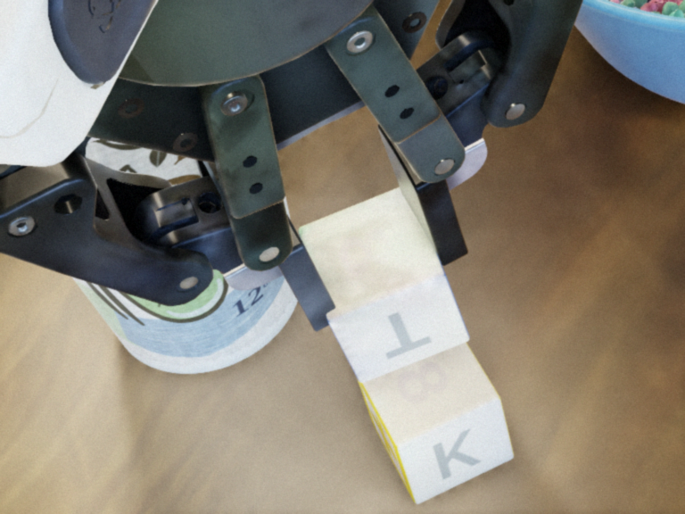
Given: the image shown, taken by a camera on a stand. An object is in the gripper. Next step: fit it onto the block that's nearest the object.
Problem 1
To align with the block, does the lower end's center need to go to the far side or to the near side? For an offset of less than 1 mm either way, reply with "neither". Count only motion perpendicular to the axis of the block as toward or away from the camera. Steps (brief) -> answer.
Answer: Lower end at (399, 316), block at (425, 381)
Gap along the axis ≈ 15.0 mm
Pushed straight on, it lands at (409, 351)
Its miss has a component of 33.3 px to the far side
Scale that way ≈ 3.1 px/mm
Offset = 33.3 / 3.1 = 10.7 mm
Final answer: near side

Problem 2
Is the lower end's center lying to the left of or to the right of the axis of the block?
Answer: left

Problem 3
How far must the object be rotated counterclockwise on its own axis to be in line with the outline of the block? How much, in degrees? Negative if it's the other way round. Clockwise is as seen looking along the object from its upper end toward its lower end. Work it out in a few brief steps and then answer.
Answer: Across its lower end, its midline runs from (344, 338) to (454, 295)
Matched to the block, that would run from (347, 344) to (451, 289)
So it's rolled about 8° clockwise
Final answer: 8

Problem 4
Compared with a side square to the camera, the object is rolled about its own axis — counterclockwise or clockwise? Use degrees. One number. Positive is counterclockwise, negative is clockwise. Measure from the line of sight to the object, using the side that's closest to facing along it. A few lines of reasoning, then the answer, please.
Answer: Across its lower end, its midline runs from (344, 338) to (454, 295)
Square to the camera, that would run from (345, 341) to (452, 292)
So it's rolled about 4° clockwise
Final answer: -4

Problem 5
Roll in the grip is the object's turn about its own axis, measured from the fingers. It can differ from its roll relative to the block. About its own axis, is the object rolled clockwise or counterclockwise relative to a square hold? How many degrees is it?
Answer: 8 degrees clockwise

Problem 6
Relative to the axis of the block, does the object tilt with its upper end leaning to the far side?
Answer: no

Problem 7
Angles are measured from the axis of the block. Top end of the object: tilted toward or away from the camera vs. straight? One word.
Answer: toward

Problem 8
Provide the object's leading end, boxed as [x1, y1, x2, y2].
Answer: [328, 250, 472, 386]

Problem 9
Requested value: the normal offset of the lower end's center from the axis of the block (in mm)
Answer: 10.8
